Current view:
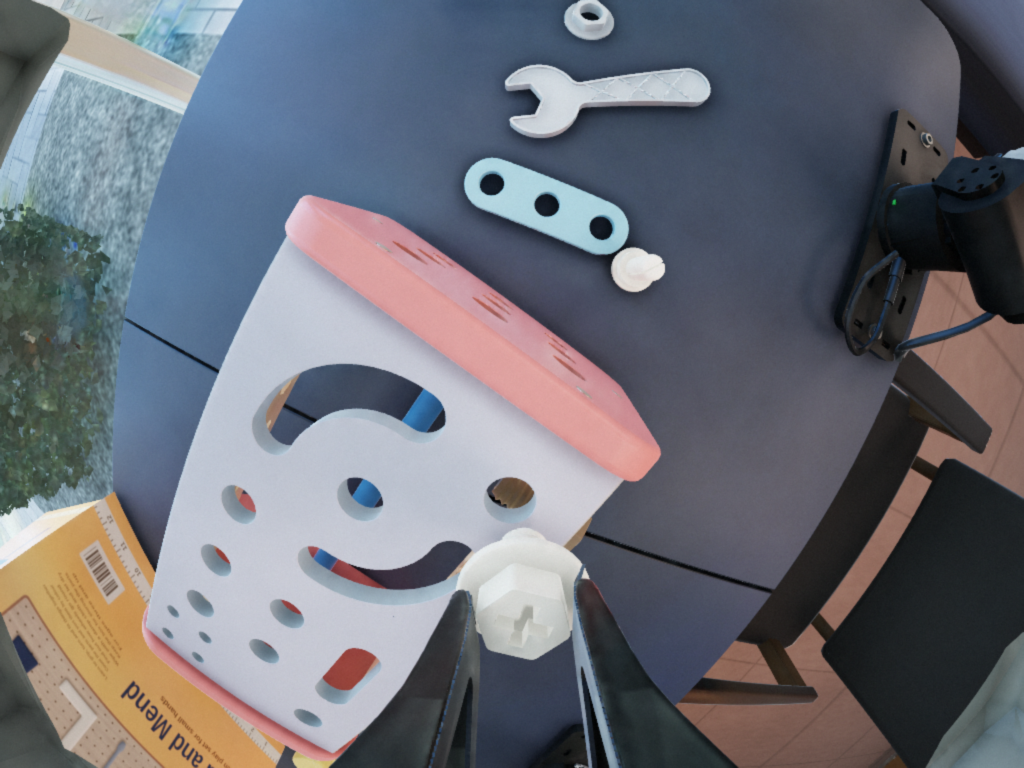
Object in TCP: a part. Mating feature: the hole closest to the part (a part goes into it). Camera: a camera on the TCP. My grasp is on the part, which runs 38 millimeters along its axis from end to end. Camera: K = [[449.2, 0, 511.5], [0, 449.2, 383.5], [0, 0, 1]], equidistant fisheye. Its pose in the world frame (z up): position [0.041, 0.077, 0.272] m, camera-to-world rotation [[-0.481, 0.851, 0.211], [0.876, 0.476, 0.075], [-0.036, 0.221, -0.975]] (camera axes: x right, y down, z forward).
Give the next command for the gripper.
Swing the part's back end 3° farther from the camera, pivoting on its leading end. Move the part 4.4 mm left and 11.8 mm closer to the camera. Then slide it straight in.
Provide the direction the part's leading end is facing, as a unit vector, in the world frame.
[0.06, 0.02, -1.00]
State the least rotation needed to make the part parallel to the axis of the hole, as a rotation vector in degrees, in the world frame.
[-1, 3, 0]
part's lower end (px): [522, 544]
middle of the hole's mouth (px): [509, 500]
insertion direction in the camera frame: [0.04, -0.22, 0.97]
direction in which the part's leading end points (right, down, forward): [0.02, -0.17, 0.99]
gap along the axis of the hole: 5.6 mm
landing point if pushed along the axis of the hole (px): [522, 535]
